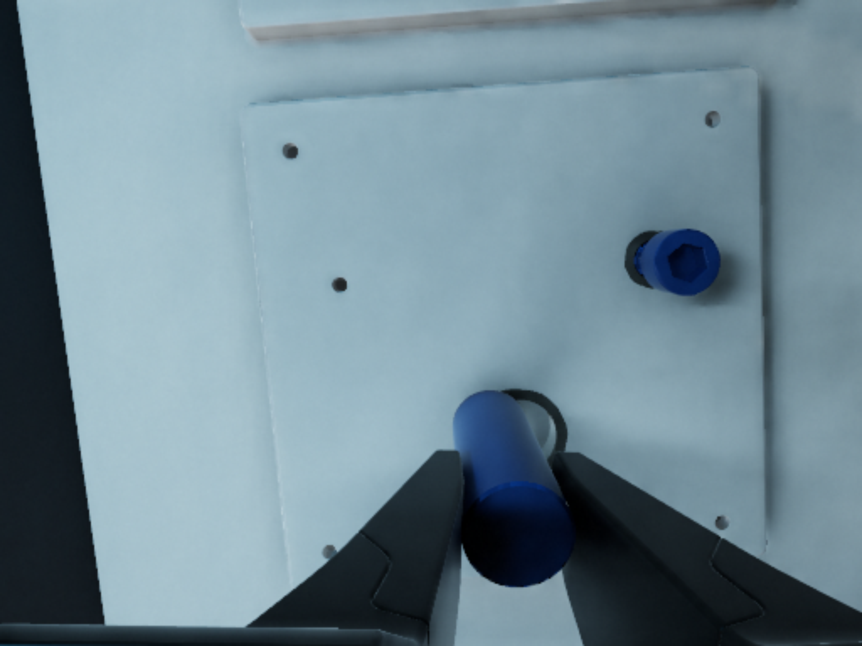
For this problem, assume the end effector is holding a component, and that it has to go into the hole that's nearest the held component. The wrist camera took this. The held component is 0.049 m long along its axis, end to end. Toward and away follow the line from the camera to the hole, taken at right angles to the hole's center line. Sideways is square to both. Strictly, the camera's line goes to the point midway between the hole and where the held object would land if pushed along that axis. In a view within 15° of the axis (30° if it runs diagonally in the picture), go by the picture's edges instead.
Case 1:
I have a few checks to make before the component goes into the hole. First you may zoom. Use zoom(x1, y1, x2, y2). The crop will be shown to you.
zoom(430, 330, 660, 560)
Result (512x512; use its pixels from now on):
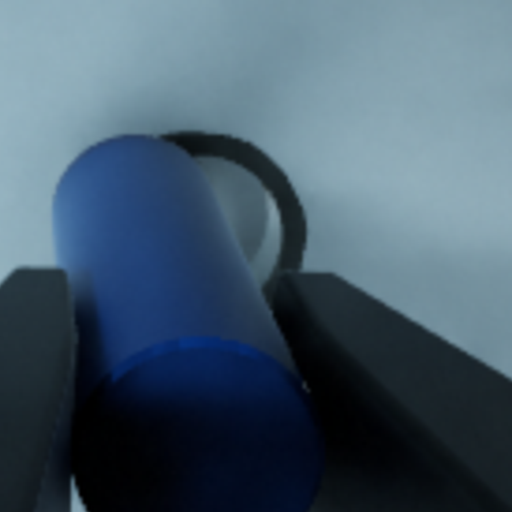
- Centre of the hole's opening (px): (198, 238)
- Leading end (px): (133, 212)
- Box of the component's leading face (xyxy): [51, 132, 215, 290]
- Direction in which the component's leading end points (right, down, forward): [0.01, -0.15, 0.99]
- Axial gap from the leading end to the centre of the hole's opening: 5 mm
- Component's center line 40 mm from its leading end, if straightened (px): (192, 371)
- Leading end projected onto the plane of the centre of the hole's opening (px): (128, 199)
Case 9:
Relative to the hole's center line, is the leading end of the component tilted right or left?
Right
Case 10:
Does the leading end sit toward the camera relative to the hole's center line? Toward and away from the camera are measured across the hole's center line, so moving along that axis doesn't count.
Yes
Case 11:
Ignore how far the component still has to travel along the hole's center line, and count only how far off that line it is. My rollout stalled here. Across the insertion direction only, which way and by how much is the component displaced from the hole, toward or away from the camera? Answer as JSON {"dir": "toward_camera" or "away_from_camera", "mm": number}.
{"dir": "toward_camera", "mm": 7}
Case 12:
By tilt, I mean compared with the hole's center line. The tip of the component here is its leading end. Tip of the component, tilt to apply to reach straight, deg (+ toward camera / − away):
-2°
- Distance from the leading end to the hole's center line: 8 mm
